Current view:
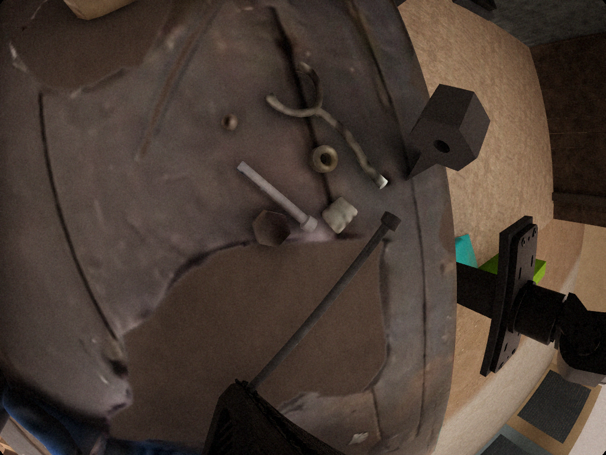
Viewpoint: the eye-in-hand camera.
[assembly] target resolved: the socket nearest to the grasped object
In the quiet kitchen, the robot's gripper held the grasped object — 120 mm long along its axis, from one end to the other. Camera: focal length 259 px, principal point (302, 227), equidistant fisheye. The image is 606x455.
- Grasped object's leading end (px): (393, 215)
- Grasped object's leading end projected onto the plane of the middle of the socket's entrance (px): (437, 136)

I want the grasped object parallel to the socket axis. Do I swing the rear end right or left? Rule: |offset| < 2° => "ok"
Right

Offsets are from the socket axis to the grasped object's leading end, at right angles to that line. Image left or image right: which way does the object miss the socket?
Image left

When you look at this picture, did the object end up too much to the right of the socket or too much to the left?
left
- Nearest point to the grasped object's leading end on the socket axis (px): (399, 224)
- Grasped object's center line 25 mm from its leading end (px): (355, 269)

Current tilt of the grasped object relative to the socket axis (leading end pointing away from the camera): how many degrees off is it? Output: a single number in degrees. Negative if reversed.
-5

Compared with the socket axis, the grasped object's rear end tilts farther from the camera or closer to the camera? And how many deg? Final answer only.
5° farther
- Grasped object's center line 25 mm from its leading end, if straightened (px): (358, 271)
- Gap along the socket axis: 42.9 mm
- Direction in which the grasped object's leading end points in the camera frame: [0.60, -0.80, -0.03]
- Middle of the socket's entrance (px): (441, 146)
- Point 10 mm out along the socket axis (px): (433, 162)

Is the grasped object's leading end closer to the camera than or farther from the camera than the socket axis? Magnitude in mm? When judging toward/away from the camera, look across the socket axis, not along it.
5.4 mm closer
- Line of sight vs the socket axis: 54°
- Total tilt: 7°
